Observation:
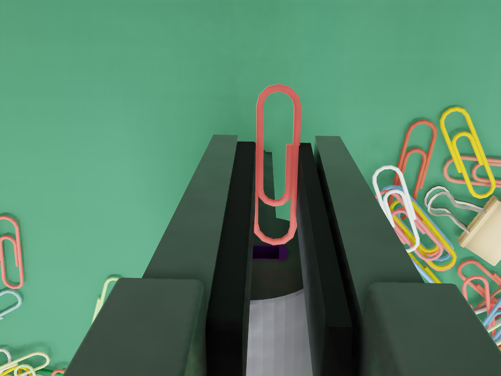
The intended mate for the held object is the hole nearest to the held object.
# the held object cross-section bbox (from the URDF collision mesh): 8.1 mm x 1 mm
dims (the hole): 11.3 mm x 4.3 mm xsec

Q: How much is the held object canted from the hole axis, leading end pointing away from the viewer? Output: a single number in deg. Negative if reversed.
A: -6
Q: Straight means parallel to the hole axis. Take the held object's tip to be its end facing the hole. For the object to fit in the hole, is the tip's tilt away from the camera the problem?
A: No
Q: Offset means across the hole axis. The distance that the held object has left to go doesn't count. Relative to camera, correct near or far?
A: Far
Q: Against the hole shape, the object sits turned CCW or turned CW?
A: CW
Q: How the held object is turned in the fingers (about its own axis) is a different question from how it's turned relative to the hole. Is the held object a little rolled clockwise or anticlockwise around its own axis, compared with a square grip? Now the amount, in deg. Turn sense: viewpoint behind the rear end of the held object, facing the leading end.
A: clockwise, 13 deg
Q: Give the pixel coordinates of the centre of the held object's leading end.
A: (273, 245)
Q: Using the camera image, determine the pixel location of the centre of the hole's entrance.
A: (250, 251)
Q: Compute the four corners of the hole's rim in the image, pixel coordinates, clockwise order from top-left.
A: (220, 245), (281, 246), (281, 259), (217, 257)
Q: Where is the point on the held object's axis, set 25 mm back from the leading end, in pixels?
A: (275, 100)
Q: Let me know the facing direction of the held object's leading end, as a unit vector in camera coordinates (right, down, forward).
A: [0.00, 0.95, 0.32]
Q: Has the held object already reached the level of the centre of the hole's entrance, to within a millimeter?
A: no
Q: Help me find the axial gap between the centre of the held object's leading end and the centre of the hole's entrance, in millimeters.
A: 3 mm
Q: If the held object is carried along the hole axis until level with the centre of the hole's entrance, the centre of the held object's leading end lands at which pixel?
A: (273, 261)
